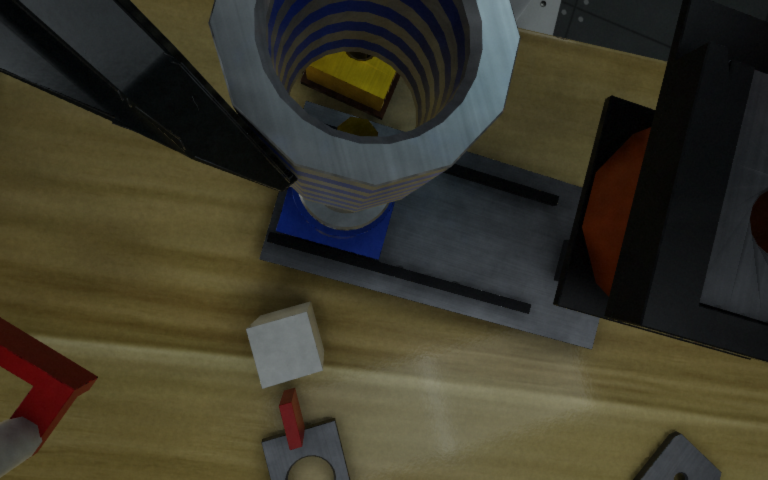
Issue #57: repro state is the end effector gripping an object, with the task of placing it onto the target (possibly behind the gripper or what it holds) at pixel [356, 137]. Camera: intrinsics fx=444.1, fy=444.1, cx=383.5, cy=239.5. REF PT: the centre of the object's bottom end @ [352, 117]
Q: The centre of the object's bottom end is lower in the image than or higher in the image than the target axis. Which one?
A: Higher
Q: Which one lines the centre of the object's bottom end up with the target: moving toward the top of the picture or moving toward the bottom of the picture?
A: Down
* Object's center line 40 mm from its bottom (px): [369, 42]
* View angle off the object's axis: 17°
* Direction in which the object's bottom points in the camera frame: [-0.14, 0.03, 0.99]
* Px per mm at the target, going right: 3.6
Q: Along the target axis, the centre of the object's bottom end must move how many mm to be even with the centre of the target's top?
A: Unclear from nearly end-on: probably 3 to 17 mm. A look from the side would settle it.
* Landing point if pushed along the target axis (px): [350, 130]
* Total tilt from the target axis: 1°
